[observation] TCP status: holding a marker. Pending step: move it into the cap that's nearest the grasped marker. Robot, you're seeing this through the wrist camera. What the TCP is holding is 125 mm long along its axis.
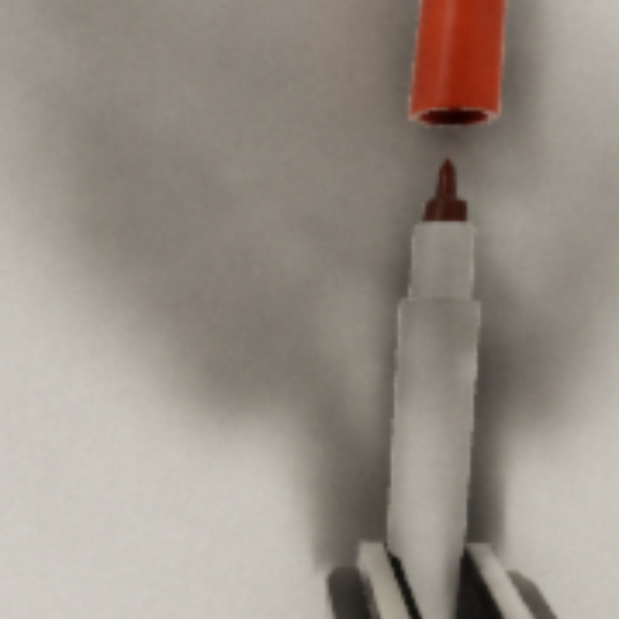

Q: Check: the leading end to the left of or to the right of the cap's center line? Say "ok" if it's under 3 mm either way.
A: ok

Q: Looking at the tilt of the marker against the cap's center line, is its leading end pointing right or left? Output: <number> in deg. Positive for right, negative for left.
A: -1.4

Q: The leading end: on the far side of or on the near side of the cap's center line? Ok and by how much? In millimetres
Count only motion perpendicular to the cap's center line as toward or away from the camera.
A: Unclear from this view: probably between 3.0 mm to the near side and 9.0 mm to the far side. I'd look again from closer, or from another side.

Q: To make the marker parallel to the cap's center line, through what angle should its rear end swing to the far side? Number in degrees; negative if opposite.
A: 1.4

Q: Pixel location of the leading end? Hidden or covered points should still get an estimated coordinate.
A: (448, 157)

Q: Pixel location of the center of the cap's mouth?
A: (453, 117)

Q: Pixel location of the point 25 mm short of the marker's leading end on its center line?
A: (440, 295)

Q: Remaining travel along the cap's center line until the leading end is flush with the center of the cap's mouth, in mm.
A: 7.0 mm

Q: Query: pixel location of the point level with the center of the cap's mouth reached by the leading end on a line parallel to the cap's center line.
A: (451, 117)
